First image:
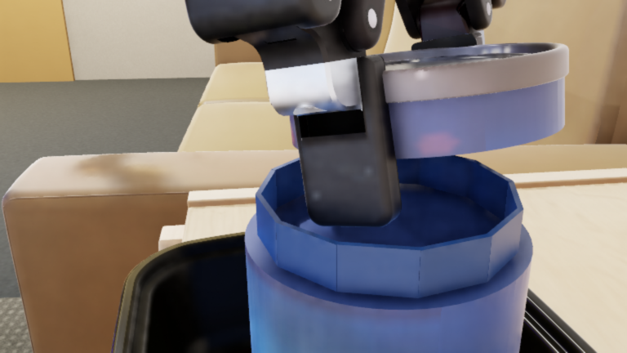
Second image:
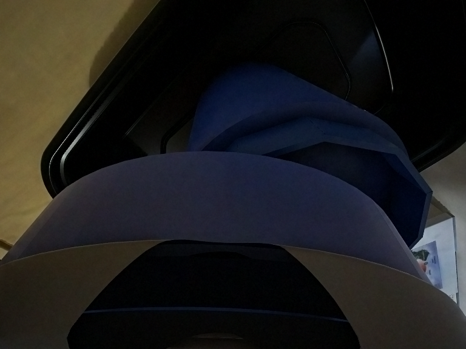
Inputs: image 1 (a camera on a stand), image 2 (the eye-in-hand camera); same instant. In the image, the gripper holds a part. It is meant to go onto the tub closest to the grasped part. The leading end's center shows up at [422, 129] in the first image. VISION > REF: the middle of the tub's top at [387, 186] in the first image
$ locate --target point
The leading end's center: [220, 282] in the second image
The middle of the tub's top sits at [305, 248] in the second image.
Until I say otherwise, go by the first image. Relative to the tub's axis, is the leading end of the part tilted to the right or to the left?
right

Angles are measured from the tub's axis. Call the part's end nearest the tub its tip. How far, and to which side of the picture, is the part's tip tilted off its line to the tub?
7° to the right

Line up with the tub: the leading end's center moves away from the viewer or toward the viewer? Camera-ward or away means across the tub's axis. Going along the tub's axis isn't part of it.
toward

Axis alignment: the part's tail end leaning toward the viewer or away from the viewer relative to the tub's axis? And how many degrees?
away, 7 deg

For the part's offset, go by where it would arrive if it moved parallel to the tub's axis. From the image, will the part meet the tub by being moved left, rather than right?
Yes

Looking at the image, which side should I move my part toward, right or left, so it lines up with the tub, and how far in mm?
Left, 8.4 mm

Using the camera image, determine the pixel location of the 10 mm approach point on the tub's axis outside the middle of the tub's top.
[389, 149]

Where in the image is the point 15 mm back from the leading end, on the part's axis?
[419, 75]

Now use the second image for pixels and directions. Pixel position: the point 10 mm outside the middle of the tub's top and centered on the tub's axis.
[319, 283]

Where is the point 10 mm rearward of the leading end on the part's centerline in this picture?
[217, 334]

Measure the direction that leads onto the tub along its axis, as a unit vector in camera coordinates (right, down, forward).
[-0.07, -0.53, 0.85]

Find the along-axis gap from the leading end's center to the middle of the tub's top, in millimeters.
8.8 mm

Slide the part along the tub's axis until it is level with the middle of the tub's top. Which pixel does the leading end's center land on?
[219, 251]

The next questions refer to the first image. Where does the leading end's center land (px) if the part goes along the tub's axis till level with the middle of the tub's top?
[420, 158]
